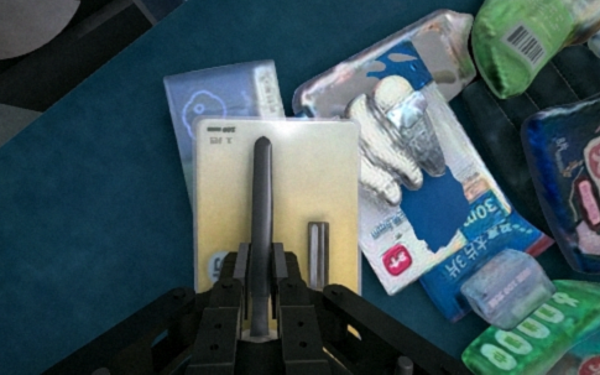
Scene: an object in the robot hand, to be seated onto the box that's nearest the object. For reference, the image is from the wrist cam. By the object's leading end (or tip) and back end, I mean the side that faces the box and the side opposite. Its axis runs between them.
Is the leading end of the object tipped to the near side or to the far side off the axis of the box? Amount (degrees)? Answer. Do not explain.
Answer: far side, 4°
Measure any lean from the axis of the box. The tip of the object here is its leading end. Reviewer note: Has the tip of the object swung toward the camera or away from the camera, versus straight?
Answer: The tip has swung 4° away from the camera.
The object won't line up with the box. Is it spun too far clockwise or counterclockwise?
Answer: It's spun 11° too far clockwise.
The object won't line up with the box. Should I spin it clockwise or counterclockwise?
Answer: Spin it 11° counterclockwise.
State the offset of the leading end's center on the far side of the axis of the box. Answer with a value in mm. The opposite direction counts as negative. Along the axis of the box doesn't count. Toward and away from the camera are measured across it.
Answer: -1
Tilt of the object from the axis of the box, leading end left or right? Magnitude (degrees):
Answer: 0°
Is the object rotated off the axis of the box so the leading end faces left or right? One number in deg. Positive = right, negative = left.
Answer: 0
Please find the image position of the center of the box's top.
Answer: (258,261)
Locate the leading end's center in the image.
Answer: (278,279)
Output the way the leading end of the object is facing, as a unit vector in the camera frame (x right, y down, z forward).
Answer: [-0.09, 0.01, 1.00]
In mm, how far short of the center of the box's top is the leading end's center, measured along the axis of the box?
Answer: Hard to tell from this far: probably 30 to 55 mm. A closer look would settle it.
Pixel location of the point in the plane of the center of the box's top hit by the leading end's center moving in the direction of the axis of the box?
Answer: (275,258)
